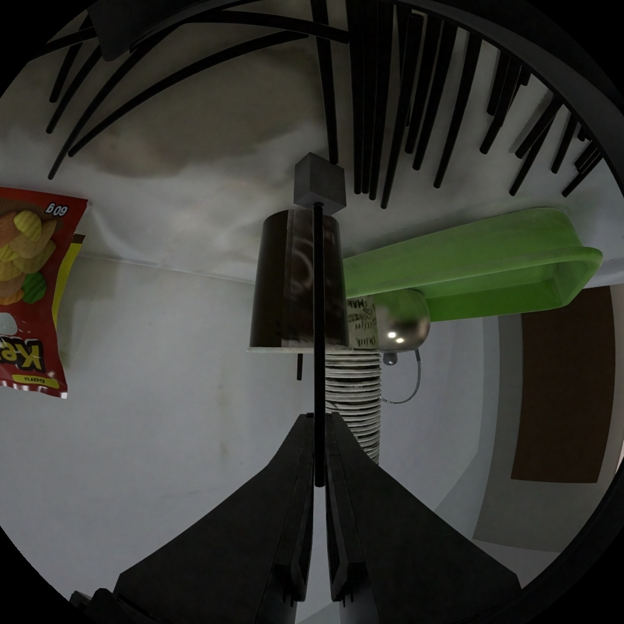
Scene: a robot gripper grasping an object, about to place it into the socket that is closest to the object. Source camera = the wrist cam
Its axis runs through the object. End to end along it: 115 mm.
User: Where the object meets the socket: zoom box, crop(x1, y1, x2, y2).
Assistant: crop(270, 180, 370, 280)
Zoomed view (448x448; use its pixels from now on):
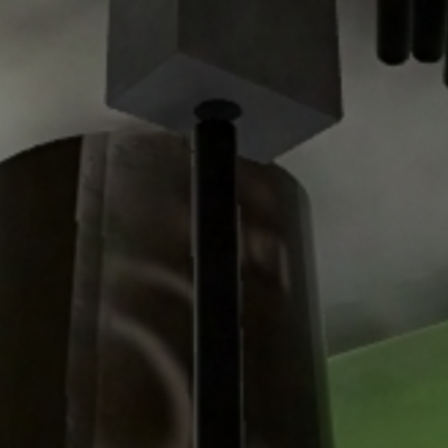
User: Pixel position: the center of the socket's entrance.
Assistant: (217, 111)
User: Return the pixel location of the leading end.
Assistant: (214, 130)
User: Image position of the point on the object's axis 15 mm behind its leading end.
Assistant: (216, 268)
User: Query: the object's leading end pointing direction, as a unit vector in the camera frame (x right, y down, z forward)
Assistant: [-0.01, -0.99, 0.15]
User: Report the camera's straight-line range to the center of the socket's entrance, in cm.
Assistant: 11.9 cm
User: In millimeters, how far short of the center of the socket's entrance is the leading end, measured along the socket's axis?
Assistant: 3.7 mm
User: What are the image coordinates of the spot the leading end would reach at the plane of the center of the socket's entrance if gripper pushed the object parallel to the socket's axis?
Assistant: (214, 98)
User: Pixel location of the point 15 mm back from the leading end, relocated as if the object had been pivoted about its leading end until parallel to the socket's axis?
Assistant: (215, 269)
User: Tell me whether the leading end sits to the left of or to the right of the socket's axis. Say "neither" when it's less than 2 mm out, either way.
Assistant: neither
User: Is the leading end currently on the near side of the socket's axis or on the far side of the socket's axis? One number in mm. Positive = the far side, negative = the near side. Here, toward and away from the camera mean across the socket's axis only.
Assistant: -2.6
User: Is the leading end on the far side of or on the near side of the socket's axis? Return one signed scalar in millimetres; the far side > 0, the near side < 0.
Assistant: -2.6
